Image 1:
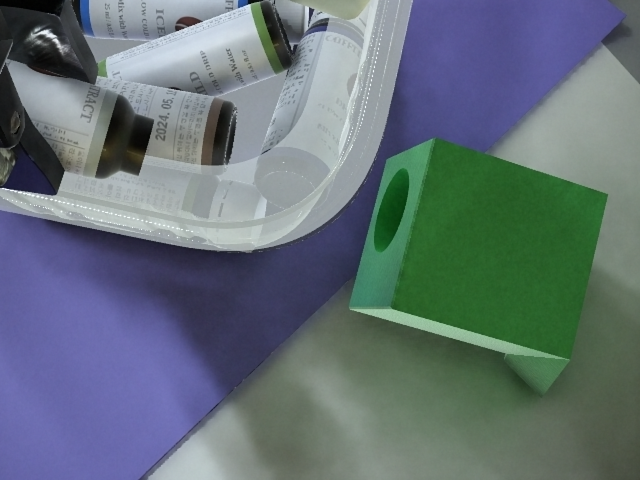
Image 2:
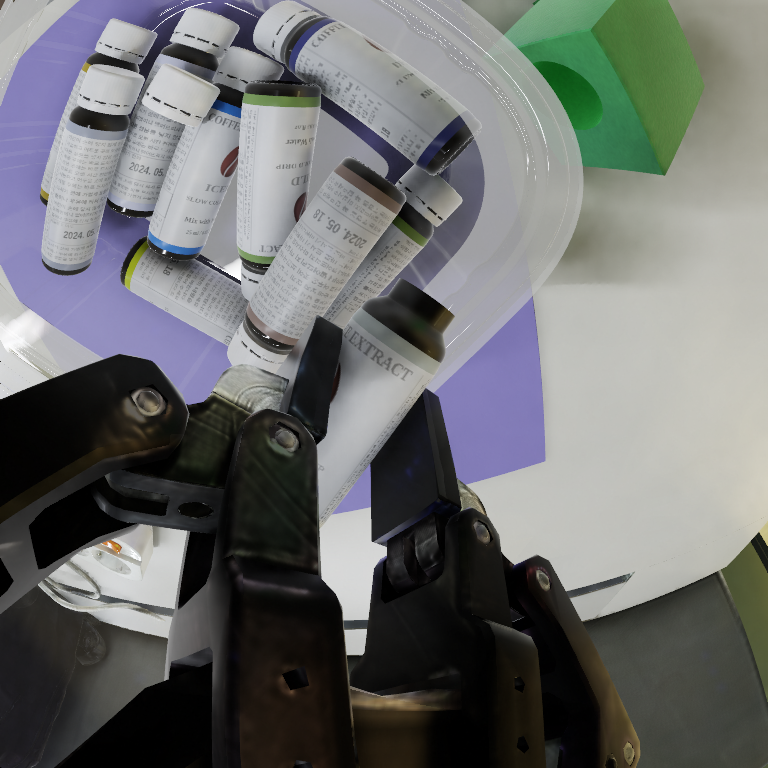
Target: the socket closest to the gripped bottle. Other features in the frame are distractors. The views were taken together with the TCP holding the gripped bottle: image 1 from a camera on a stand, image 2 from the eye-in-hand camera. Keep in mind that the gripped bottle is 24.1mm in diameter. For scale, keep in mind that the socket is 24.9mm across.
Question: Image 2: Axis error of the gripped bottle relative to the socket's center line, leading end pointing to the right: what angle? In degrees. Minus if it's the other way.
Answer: 0

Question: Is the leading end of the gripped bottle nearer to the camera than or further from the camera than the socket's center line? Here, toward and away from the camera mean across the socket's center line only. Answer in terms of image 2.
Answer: Further

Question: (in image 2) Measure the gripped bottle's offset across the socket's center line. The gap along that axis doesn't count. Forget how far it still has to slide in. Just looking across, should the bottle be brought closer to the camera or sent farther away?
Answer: closer

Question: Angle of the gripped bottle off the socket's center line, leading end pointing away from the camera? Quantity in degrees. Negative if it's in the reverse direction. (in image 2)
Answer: -1
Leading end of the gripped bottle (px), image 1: (146, 147)
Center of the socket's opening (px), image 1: (391, 210)
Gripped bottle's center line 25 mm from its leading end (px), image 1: (53, 120)
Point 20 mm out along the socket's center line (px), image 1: (324, 189)
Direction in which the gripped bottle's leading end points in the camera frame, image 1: [0.94, 0.27, 0.21]
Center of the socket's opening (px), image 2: (561, 96)
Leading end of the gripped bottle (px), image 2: (427, 297)
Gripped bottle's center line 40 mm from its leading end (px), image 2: (334, 430)
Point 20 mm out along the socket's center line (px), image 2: (529, 140)
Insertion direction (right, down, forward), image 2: [0.57, -0.81, -0.15]
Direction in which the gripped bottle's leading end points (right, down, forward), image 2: [0.57, -0.80, -0.17]
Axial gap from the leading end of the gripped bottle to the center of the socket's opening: 70.0 mm
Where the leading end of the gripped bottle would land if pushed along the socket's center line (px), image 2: (565, 105)
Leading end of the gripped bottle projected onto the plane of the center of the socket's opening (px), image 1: (387, 221)
